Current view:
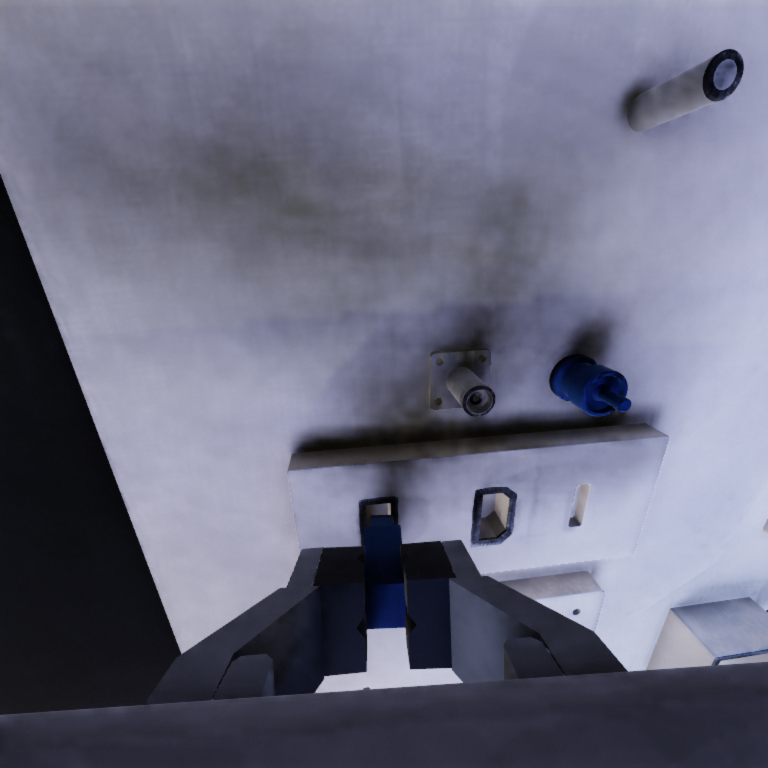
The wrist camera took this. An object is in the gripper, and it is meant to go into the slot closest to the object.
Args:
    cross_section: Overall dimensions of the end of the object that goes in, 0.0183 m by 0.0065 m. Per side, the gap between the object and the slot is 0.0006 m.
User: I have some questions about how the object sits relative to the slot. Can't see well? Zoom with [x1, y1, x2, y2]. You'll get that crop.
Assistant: [240, 430, 460, 650]
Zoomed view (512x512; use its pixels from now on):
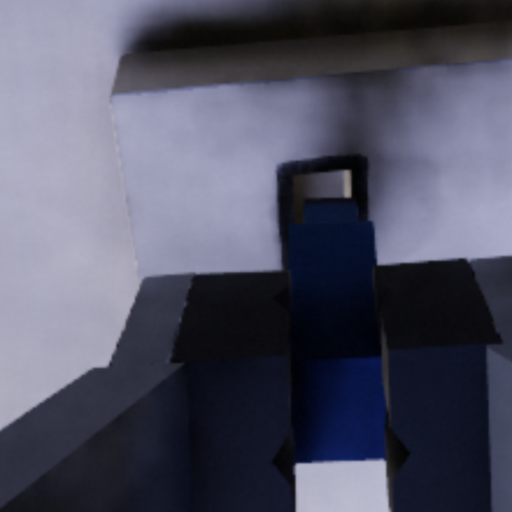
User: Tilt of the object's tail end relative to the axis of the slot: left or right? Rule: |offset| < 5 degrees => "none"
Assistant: none
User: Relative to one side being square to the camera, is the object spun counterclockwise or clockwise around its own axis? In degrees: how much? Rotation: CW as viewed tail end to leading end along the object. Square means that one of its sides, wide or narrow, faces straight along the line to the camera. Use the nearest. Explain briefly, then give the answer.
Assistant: Across its leading end, its midline runs from (305,271) to (357,269)
Square to the camera, that would run from (305,271) to (357,268)
So it's rolled about 1° clockwise
So: Clockwise, 1 degree
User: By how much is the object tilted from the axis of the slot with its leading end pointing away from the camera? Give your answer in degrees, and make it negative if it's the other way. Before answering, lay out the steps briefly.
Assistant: If it were straight, the object would be seen about 47° from end-on
It's seen about 26° from end-on
Its tail end leans 47 - 26 = 21° towards the camera, so its leading end points away from the camera
So: 21
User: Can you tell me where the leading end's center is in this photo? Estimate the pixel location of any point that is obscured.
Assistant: (331,270)
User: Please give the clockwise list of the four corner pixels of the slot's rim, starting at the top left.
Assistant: (291,174), (351,168), (354,282), (298,289)
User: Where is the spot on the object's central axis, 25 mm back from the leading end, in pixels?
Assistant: (337,400)
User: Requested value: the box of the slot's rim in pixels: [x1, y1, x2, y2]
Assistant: [291, 168, 354, 289]
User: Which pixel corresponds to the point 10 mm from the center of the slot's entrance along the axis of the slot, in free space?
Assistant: (332,292)
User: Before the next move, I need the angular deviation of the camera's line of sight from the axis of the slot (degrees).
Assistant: 44 degrees
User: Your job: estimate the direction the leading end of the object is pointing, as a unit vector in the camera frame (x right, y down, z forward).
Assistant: [-0.02, -0.02, 1.00]
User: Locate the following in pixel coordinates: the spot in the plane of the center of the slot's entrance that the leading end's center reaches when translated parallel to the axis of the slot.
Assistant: (326,229)
